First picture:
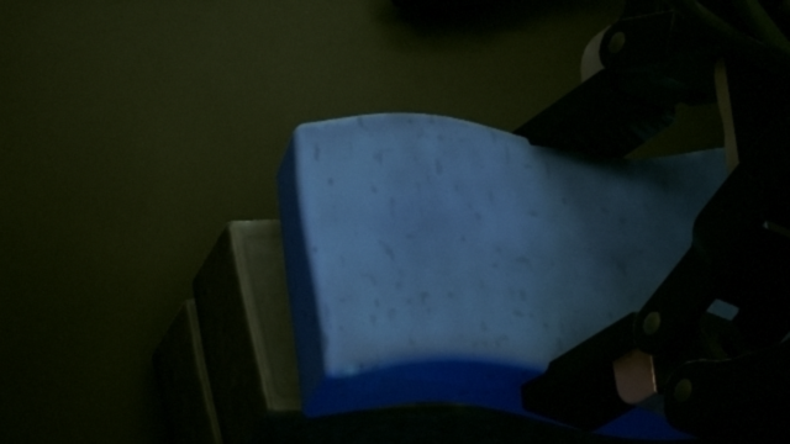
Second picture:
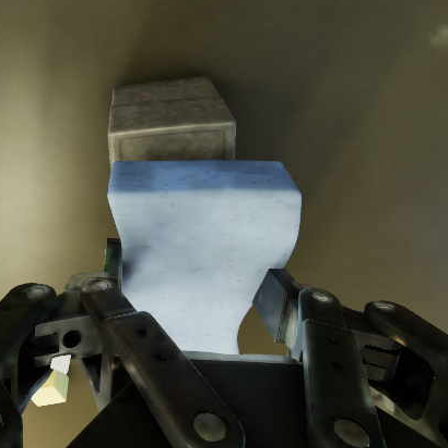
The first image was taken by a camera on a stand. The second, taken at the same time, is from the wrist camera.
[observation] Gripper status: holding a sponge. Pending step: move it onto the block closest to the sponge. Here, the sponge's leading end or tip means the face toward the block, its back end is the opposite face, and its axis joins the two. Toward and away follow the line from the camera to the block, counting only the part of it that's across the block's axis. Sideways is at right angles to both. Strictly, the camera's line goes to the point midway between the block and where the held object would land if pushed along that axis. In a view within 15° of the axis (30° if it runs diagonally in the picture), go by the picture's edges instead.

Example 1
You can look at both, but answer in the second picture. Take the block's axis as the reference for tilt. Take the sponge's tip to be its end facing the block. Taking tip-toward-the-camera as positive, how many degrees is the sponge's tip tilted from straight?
4 degrees
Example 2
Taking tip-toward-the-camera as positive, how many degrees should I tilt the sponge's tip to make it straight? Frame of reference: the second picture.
-4 degrees
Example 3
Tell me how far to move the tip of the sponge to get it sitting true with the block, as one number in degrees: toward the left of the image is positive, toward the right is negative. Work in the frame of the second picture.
2°
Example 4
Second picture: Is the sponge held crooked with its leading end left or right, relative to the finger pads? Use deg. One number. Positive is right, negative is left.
0
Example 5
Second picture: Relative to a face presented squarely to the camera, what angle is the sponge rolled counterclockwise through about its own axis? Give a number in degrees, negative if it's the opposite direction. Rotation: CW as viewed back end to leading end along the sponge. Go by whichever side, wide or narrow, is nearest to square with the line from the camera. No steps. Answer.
-13
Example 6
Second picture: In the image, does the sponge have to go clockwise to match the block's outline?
No.
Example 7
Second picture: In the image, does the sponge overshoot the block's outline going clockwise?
Yes.
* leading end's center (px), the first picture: (521, 303)
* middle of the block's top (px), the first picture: (505, 308)
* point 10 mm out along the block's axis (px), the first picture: (521, 287)
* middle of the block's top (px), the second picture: (175, 245)
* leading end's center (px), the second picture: (183, 255)
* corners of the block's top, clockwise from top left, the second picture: (104, 131), (238, 119), (223, 322), (134, 328)
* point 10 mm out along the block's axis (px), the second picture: (178, 260)
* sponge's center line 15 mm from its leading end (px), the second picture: (186, 282)
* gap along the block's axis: 7.2 mm
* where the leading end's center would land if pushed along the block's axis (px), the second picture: (181, 244)
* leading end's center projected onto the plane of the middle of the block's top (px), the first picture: (509, 318)
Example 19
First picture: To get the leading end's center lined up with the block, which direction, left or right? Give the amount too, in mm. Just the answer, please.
2.1 mm left
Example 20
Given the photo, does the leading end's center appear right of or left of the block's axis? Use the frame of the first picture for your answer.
right
